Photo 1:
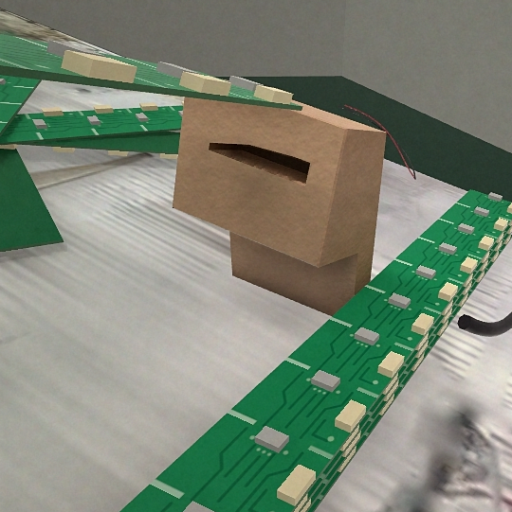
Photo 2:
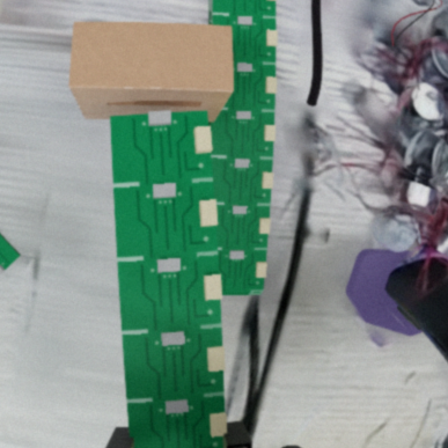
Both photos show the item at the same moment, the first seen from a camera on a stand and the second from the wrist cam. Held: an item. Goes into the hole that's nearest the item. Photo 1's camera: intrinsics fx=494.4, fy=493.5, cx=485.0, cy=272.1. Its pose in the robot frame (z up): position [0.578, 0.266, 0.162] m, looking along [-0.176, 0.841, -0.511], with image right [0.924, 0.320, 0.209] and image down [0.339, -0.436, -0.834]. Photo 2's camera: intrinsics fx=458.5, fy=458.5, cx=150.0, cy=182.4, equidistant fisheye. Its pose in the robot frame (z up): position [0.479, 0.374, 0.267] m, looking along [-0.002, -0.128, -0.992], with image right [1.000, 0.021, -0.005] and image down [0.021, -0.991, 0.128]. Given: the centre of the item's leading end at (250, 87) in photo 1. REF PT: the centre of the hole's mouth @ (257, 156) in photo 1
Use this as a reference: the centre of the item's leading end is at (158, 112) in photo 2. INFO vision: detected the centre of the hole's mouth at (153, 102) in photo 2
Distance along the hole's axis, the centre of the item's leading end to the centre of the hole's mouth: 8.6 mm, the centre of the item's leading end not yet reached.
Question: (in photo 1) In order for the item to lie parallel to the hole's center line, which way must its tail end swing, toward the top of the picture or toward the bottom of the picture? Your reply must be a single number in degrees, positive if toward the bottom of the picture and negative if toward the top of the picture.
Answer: -1
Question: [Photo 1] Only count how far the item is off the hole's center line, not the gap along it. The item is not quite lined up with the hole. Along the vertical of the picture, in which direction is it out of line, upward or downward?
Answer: Upward
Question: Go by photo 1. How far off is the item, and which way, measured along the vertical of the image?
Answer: 18.2 mm toward the top
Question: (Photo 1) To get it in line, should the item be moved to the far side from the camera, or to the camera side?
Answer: To the far side from the camera, 5.5 mm.
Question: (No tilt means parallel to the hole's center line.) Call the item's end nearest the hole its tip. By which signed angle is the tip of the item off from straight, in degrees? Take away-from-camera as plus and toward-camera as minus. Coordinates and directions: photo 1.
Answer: +5°
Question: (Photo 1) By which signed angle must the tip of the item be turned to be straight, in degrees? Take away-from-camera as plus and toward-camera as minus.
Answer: -5°
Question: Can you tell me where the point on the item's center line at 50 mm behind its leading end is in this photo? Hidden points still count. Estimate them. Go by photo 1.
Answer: (60, 53)
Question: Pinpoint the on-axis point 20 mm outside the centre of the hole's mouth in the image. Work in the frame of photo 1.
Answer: (203, 156)
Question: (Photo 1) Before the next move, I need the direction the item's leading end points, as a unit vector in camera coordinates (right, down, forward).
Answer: [0.18, -0.24, 0.95]
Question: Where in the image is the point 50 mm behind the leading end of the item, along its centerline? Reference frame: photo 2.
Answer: (169, 274)
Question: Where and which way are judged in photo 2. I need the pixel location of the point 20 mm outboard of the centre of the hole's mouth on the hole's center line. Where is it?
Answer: (152, 158)
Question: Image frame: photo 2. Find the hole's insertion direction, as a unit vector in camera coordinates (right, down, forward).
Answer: [0.02, -0.99, 0.11]
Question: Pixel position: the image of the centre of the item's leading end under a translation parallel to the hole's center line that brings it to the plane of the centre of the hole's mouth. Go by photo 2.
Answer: (159, 86)
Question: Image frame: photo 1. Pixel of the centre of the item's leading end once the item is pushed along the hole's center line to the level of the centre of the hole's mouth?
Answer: (272, 91)
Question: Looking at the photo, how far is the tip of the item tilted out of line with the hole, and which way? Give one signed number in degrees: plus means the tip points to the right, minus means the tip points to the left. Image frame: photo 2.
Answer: -5°
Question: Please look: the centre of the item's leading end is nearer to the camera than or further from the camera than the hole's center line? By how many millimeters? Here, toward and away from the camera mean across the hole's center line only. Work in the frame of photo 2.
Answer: nearer, 18.9 mm
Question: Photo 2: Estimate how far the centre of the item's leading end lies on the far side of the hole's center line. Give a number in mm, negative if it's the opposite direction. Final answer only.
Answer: -18.9
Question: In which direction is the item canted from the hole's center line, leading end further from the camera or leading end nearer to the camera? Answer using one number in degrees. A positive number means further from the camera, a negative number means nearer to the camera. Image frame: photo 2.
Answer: 0
